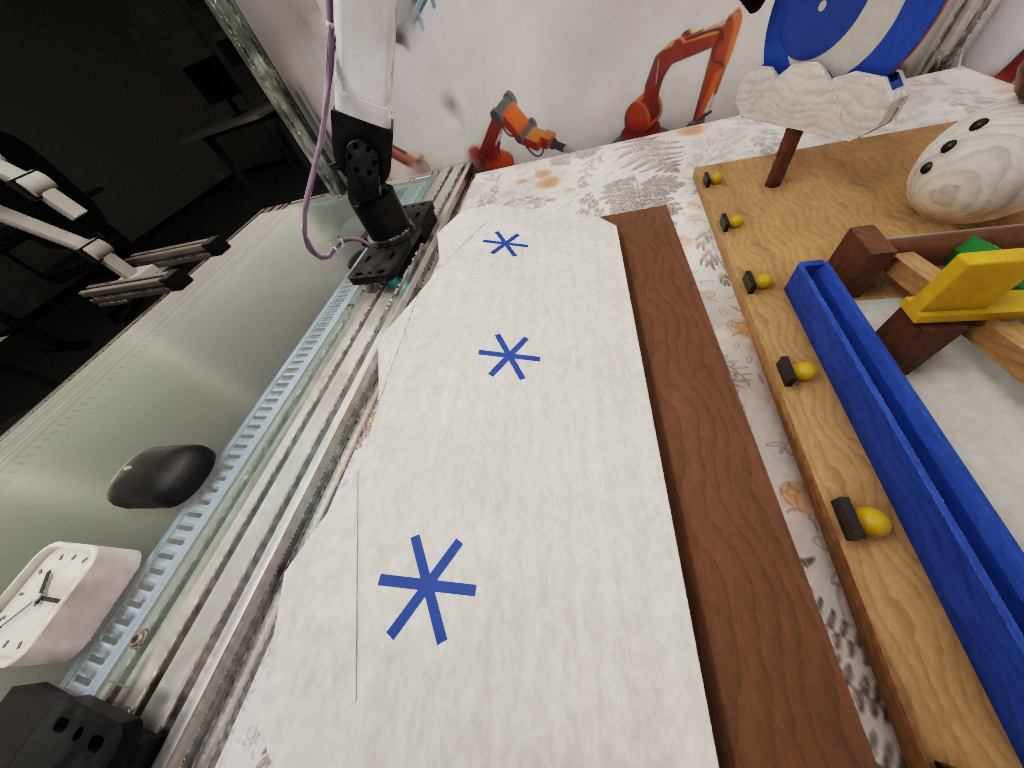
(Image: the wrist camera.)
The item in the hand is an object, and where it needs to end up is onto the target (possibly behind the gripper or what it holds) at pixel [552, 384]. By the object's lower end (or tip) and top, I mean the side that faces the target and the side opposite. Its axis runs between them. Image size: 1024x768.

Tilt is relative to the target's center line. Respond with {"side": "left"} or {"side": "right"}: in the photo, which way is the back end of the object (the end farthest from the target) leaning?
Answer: {"side": "right"}

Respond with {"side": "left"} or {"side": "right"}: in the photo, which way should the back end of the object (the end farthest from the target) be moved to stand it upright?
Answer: {"side": "left"}

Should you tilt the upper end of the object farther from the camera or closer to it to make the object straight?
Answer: farther

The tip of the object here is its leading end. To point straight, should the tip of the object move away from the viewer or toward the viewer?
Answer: toward

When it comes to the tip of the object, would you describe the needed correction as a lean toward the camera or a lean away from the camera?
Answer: Toward

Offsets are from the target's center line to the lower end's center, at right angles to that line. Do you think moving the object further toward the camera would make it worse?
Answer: No

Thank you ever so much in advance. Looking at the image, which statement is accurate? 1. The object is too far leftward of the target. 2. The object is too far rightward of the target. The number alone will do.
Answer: 1
